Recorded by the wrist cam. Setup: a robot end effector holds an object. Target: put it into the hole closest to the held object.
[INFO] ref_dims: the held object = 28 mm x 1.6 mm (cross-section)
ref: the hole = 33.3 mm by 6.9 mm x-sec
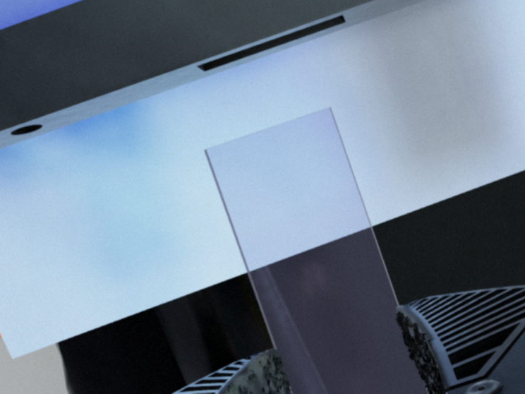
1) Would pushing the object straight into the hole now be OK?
No. Tilt the object's back end 11° toward the camera, pivoting on its leading end. Turn it 6° clockwise, as seen from its back end. Move the object 0.0065 m right and 0.0072 m away from the camera. Then push it straight in.
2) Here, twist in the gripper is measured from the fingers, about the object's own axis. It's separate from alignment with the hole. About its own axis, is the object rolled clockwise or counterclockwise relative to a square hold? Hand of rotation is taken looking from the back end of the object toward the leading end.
counterclockwise
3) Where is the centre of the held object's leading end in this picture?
[266, 128]
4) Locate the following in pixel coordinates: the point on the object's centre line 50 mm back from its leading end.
[345, 354]
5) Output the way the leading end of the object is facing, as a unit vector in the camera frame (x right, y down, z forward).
[-0.33, -0.94, -0.06]
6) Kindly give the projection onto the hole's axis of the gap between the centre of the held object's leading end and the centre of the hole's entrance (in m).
0.0185 m
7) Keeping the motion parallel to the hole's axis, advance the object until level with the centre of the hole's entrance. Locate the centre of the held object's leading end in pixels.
[240, 45]
